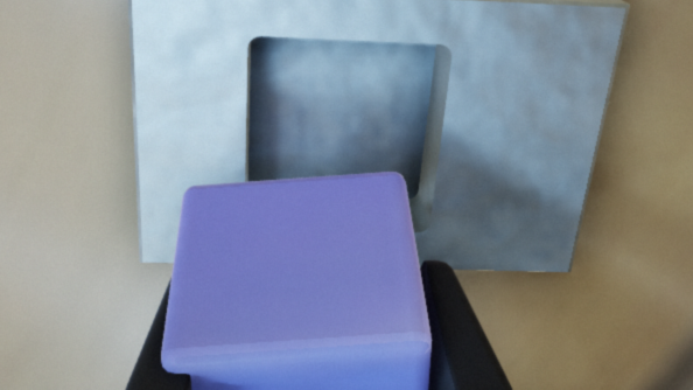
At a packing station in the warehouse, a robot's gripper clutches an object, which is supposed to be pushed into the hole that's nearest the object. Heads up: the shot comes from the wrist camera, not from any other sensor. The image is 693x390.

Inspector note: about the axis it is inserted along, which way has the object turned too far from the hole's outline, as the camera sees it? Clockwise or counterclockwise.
counterclockwise
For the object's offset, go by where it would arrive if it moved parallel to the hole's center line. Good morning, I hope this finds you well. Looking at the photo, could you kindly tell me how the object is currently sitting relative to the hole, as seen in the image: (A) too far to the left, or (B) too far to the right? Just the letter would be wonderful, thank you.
A
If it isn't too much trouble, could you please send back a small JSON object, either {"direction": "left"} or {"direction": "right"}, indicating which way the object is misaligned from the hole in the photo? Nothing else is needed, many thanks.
{"direction": "left"}
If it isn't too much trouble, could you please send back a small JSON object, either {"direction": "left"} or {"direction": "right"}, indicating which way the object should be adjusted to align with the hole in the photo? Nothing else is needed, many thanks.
{"direction": "right"}
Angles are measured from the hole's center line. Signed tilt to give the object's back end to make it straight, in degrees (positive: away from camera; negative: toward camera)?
-19°
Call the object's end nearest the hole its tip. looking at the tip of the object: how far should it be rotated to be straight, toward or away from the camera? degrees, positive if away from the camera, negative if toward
+19°
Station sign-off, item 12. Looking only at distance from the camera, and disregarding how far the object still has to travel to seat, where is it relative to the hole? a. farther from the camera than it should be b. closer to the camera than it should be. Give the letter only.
a
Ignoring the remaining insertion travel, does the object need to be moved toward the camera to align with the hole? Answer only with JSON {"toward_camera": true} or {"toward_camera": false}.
{"toward_camera": true}
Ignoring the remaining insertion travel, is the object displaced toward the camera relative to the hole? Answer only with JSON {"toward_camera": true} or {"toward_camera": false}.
{"toward_camera": false}
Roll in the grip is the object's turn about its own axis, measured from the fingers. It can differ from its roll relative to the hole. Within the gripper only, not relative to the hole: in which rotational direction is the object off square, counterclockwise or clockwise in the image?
Counterclockwise
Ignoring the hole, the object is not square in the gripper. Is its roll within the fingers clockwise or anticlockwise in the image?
Anticlockwise
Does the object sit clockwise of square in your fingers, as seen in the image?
No
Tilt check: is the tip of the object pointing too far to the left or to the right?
right
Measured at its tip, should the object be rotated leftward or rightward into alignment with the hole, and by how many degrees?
Leftward, 2°
